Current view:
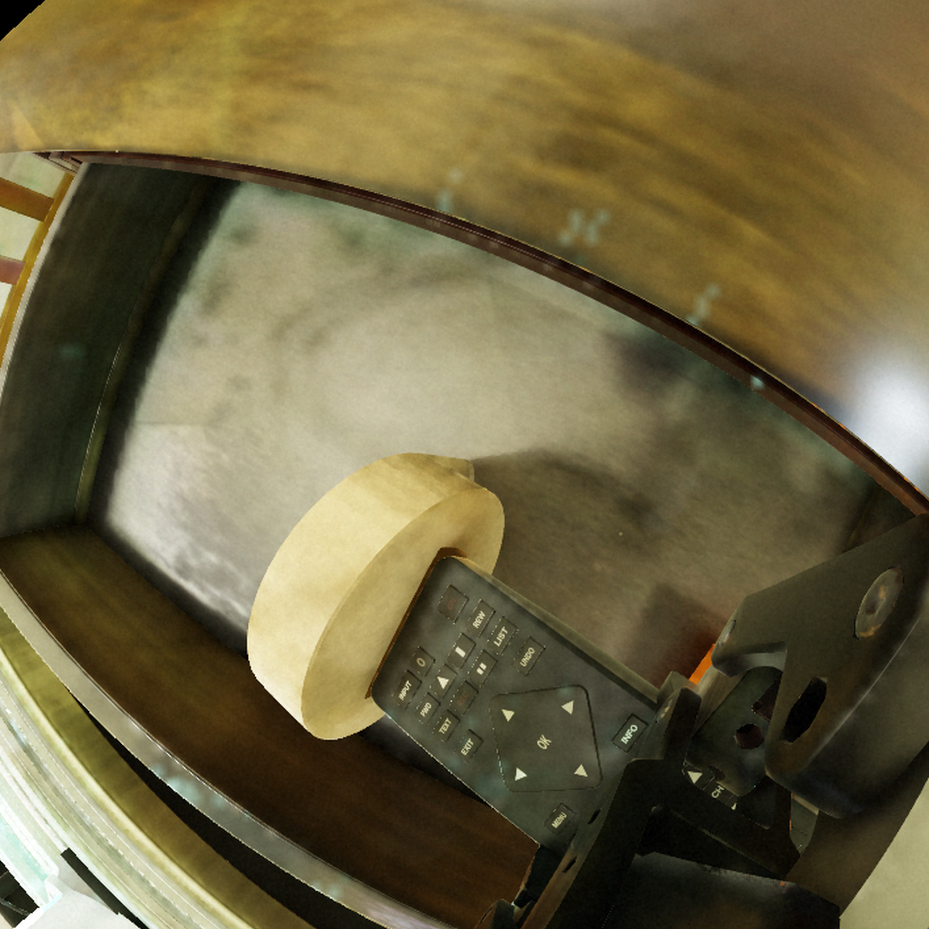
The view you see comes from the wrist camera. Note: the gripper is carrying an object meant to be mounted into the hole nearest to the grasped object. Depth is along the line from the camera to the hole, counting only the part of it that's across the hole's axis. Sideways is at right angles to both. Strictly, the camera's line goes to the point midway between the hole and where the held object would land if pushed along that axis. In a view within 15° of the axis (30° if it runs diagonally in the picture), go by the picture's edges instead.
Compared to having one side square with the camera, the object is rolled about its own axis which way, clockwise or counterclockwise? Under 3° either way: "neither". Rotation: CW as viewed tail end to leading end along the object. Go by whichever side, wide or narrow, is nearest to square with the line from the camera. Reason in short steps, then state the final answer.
Across its leading end, its midline runs from (384, 684) to (454, 555)
Square to the camera, that would run from (366, 684) to (468, 563)
So it's rolled about 25° counterclockwise
=> counterclockwise
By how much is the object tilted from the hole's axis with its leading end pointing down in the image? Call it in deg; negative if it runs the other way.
-3
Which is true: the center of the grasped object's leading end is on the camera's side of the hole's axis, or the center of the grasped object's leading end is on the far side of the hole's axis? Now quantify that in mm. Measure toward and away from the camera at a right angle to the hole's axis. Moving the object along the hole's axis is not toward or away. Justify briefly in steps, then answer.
Leading end at (417, 623), hole at (416, 624)
Gap along the axis ≈ 1.2 mm
Pushed straight in, it lands at (414, 621)
Its miss has a component of 2.9 px towards the camera
Scale that way ≈ 1.16 px/mm
Offset = 2.9 / 1.16 = 2.5 mm
=> camera's side, 2.5 mm
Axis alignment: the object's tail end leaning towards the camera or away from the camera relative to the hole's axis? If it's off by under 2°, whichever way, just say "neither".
towards
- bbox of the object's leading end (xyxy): [368, 554, 462, 688]
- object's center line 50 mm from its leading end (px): (548, 728)
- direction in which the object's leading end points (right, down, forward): [-0.77, -0.53, 0.37]
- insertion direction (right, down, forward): [-0.81, -0.52, 0.28]
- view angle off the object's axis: 65°
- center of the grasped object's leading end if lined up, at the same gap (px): (419, 626)
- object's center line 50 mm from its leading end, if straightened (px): (554, 722)
